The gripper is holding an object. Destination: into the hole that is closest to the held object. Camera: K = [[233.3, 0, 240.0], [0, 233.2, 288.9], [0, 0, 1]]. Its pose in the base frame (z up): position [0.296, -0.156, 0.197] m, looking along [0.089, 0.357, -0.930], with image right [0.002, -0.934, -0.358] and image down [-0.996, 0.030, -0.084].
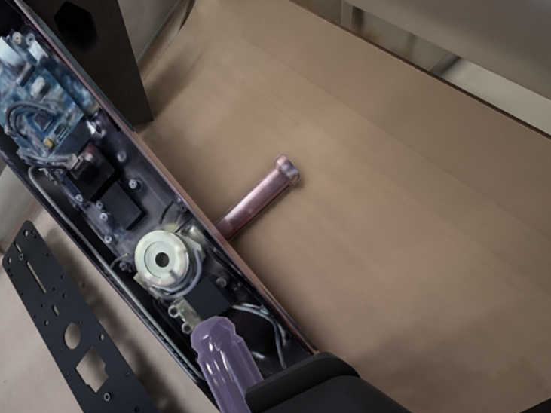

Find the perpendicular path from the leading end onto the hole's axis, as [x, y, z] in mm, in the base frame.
[0.0, 0.1, -8.0]
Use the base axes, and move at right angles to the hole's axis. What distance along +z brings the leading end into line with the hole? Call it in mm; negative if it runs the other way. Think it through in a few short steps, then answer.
Move right ≈ 3.5 mm, along [0.43, -0.79, -0.44]
Move to the far side ≈ 7.2 mm, along [-0.21, 0.39, -0.90]
z: 3.5 × -0.44 + 7.2 × -0.9 = -8.0 mm
Answer: -8.0
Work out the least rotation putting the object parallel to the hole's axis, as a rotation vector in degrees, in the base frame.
[-3, 5, 2]
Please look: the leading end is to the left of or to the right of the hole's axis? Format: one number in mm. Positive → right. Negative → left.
-3.5
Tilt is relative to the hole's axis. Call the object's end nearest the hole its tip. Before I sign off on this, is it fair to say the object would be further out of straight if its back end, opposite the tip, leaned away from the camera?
Yes
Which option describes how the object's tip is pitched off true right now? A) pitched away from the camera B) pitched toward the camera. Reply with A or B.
B
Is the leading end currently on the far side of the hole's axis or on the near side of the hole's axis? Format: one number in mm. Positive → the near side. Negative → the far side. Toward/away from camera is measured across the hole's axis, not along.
7.2
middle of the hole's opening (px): (77, 29)
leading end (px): (206, 320)
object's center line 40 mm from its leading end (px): (244, 399)
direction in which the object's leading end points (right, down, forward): [-0.45, -0.88, 0.14]
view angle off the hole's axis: 23 degrees
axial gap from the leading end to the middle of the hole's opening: 256.5 mm
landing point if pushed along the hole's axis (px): (67, 17)
